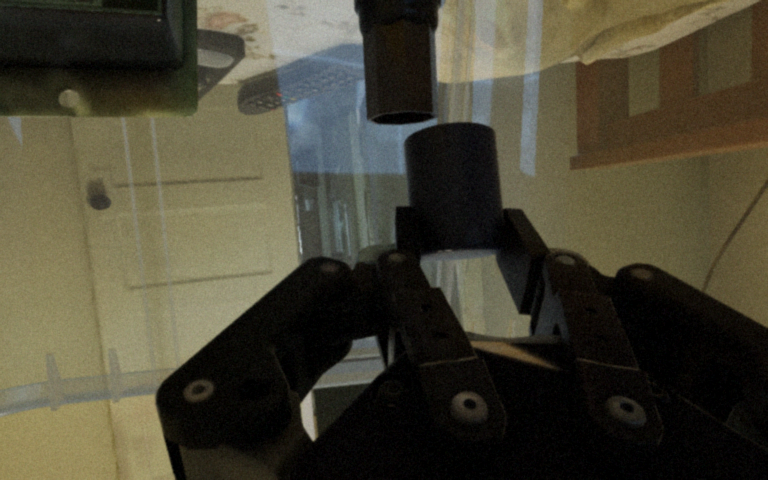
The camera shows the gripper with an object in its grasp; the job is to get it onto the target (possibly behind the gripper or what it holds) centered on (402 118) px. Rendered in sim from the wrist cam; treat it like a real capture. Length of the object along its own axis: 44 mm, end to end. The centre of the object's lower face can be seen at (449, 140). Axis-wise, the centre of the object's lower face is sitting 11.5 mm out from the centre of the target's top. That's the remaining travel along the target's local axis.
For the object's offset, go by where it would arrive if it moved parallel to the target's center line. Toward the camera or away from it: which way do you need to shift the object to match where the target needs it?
Away
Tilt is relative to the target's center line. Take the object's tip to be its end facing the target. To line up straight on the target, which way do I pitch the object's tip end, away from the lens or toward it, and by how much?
Toward the lens, 13°
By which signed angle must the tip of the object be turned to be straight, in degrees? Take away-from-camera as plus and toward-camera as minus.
-13°
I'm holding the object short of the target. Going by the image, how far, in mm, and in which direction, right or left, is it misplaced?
18 mm, right
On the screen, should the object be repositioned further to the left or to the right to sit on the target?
It should be repositioned further to the left.
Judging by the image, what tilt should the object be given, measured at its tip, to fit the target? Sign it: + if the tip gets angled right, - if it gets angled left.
2°
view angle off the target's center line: 79°
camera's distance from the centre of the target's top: 19.2 cm
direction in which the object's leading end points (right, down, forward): [-0.06, -0.99, 0.16]
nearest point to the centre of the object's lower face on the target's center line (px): (404, 147)
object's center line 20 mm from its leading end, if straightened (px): (451, 193)
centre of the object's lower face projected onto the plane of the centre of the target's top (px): (447, 109)
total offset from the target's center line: 21 mm
